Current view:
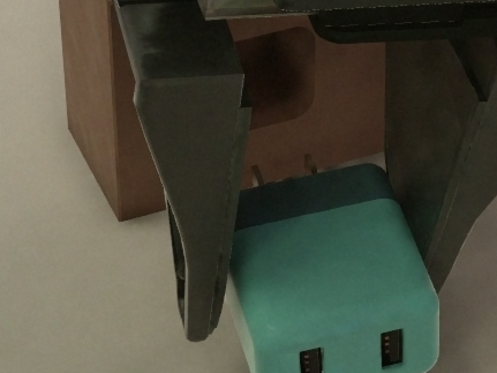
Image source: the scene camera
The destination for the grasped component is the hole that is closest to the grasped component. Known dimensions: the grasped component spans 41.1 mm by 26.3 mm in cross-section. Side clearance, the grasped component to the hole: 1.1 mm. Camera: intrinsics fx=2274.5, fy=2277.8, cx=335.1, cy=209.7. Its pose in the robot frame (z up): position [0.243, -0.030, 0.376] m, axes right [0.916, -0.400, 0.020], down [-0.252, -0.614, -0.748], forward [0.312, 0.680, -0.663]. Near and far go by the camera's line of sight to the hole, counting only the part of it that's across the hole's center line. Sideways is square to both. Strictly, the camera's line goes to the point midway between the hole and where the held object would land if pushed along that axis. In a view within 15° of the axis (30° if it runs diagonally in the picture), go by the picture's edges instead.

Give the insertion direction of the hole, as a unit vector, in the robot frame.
[0.00, 1.00, 0.00]
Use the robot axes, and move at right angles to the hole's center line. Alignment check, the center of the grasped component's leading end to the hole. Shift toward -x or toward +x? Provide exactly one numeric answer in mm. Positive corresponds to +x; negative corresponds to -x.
0
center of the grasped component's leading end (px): [280, 165]
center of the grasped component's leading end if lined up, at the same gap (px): [280, 164]
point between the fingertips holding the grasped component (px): [302, 269]
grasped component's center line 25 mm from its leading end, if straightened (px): [323, 232]
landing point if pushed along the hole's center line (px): [232, 89]
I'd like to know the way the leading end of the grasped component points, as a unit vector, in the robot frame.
[0.14, 0.99, 0.07]
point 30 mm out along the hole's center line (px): [280, 164]
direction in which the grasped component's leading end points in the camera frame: [-0.27, -0.69, 0.67]
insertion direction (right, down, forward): [-0.40, -0.61, 0.68]
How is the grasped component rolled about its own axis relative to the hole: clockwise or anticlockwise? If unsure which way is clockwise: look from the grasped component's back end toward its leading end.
anticlockwise
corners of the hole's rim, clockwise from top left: [146, 63], [315, 21], [314, 113], [150, 156]
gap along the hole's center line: 30 mm
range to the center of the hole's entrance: 55.0 cm
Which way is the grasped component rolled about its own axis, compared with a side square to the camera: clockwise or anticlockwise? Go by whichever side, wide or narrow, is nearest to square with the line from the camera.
clockwise
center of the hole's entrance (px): [232, 89]
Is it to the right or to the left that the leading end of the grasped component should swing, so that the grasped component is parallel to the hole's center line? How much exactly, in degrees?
8.9 degrees left
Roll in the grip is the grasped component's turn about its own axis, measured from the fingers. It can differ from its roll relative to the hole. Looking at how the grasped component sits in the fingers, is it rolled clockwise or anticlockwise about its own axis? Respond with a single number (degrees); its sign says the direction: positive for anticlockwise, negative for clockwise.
11.8
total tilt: 8.9 degrees
